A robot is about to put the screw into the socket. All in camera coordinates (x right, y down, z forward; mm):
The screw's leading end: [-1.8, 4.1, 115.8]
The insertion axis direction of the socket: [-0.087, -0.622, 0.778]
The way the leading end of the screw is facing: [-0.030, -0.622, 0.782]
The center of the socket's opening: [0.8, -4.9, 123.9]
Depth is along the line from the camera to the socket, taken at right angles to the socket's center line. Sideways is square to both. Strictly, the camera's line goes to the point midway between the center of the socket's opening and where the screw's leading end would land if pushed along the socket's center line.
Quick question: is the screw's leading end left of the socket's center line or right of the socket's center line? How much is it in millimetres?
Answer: 3.8 mm left
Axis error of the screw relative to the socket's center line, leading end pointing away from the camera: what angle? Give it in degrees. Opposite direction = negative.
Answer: 1
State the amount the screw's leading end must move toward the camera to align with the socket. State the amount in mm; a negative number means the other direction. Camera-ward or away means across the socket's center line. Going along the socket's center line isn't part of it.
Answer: 1.5
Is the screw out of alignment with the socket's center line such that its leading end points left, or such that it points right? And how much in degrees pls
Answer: 3 deg right
